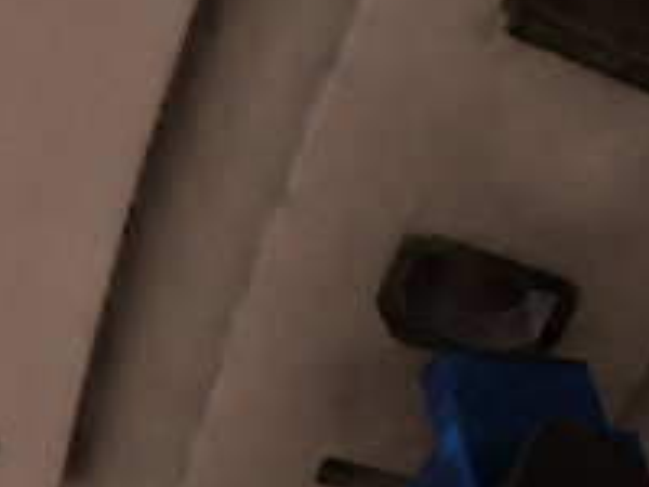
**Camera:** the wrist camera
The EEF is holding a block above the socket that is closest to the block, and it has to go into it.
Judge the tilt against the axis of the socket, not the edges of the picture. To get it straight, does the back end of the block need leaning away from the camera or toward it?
Toward the camera
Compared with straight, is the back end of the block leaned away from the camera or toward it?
Away from the camera
